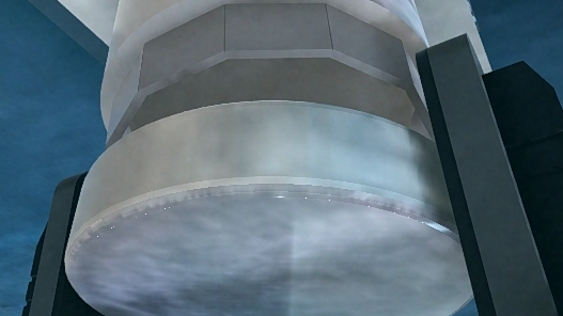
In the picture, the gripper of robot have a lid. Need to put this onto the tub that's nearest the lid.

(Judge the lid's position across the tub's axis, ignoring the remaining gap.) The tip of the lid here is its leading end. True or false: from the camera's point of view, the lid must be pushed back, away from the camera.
False
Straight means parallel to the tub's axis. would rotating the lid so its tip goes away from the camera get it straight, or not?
yes
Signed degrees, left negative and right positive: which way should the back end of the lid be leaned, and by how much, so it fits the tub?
+4°
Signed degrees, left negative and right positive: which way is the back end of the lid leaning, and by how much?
-4°
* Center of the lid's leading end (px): [277, 217]
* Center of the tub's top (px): [275, 169]
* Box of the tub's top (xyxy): [107, 47, 439, 247]
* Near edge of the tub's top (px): [268, 44]
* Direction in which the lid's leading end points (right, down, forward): [0.01, -0.81, 0.59]
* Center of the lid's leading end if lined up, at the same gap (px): [277, 206]
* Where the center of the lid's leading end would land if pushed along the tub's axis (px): [275, 180]
